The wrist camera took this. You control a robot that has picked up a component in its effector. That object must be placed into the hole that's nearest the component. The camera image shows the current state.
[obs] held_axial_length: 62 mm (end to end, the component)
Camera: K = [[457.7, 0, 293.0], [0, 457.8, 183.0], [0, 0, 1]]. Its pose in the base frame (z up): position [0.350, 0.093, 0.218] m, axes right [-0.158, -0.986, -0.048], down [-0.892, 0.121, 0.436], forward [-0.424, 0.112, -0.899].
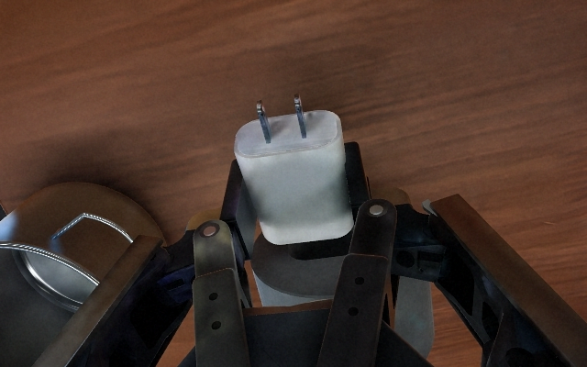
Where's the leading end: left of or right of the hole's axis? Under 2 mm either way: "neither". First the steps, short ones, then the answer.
Leading end at [308, 220], hole at [335, 238]
Gap along the axis ≈ 11.6 mm
Pushed straight in, it lands at [313, 243]
Its miss has a component of 23.0 px left
Scale that way ≈ 2.3 px/mm
Offset = 23.0 / 2.3 = 10.0 mm
Final answer: Left

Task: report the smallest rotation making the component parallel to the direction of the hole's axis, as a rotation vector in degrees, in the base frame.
[-1, 17, 1]

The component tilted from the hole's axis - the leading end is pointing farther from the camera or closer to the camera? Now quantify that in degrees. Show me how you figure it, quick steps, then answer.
If it were straight, the component would be seen about 60° from end-on
It's seen about 43° from end-on
Its tail end leans 60 - 43 = 17° closer to the camera, so its leading end points farther from the camera
Final answer: 17° farther

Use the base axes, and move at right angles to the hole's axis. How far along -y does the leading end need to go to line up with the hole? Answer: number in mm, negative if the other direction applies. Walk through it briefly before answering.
Move right ≈ 10.0 mm, along [0.04, -0.99, -0.09]
Move farther from the camera ≈ 0.7 mm, along [0.00, 0.09, -1.00]
y: 10.0 × -0.99 + 0.7 × 0.09 = -9.8 mm
Final answer: 9.8

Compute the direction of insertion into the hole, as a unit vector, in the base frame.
[-1.00, -0.04, 0.00]

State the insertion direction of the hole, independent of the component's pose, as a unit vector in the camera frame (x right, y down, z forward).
[0.19, 0.89, 0.42]

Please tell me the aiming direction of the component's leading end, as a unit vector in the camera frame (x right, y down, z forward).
[0.18, 0.72, 0.67]

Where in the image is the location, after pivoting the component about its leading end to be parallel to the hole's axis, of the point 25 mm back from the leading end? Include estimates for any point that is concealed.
[297, 167]
